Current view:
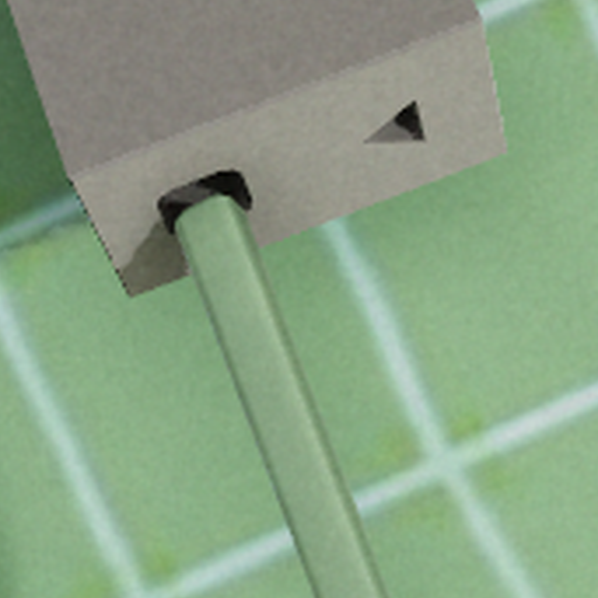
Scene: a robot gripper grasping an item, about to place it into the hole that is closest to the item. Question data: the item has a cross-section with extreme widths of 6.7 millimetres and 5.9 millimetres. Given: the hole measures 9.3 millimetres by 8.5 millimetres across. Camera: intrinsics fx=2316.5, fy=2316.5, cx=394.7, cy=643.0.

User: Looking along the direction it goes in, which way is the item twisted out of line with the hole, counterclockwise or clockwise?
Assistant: It's twisted 13° counterclockwise out of line.

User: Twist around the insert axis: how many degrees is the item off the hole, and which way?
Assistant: 13°, counterclockwise

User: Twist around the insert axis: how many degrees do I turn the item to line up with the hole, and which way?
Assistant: 13°, clockwise

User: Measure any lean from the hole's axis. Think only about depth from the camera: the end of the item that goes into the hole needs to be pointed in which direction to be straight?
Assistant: Away from the camera

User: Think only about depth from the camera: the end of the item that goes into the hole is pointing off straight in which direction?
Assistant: Toward the camera

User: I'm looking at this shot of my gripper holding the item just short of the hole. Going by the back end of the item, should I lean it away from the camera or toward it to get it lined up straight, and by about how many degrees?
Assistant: Toward the camera, 4°
